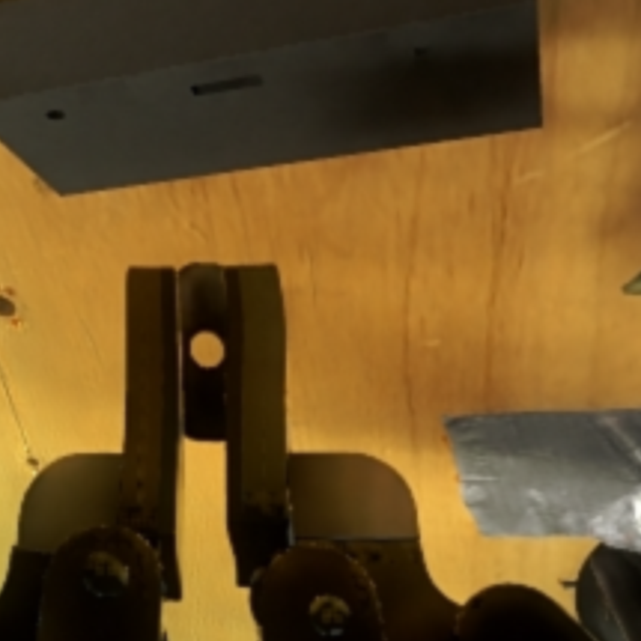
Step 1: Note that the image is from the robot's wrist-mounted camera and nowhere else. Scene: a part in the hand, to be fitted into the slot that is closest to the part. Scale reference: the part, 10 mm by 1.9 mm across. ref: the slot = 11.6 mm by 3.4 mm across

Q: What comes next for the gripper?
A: Twist the part 27 degrees anticlockwise, as seen from its tail end. Shift the part 3.8 mm to the right and 0.7 mm away from the viewer. Then push it straight in.

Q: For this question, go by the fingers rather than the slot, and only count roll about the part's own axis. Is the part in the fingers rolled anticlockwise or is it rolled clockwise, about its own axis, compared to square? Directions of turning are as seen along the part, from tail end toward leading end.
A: Clockwise
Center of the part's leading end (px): [206, 264]
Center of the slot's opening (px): [226, 85]
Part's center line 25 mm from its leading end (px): [207, 435]
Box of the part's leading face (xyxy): [176, 260, 235, 267]
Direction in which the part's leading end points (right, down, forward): [0.03, -0.91, 0.41]
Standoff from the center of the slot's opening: 30.5 mm
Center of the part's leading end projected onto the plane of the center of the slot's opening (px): [202, 84]
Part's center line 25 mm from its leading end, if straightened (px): [209, 435]
